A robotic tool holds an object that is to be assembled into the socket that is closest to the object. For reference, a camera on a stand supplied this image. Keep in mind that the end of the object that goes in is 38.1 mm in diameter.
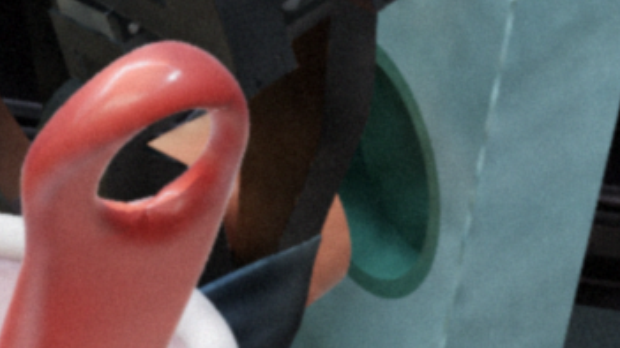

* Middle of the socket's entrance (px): x=363, y=163
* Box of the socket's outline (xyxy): [300, 45, 429, 278]
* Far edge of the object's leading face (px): x=240, y=204
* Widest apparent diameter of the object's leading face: 209 px
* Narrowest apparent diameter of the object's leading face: 92 px
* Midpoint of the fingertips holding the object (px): x=189, y=344
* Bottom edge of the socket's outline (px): x=393, y=279
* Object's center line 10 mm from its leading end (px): x=241, y=219
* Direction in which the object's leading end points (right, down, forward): [0.77, -0.45, 0.44]
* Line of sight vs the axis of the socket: 61 deg
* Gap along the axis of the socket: 12.7 mm
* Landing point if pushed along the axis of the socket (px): x=348, y=176
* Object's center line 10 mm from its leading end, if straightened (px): x=236, y=205
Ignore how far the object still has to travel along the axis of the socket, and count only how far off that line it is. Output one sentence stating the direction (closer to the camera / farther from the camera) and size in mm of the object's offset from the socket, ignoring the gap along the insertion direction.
The object is 6.3 mm farther from the camera.
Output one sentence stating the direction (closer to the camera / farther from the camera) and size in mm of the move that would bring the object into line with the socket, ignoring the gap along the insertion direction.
Move it 6.3 mm closer to the camera.
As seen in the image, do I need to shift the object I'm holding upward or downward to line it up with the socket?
upward
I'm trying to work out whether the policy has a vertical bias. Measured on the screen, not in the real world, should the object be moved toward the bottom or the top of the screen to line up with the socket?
Top
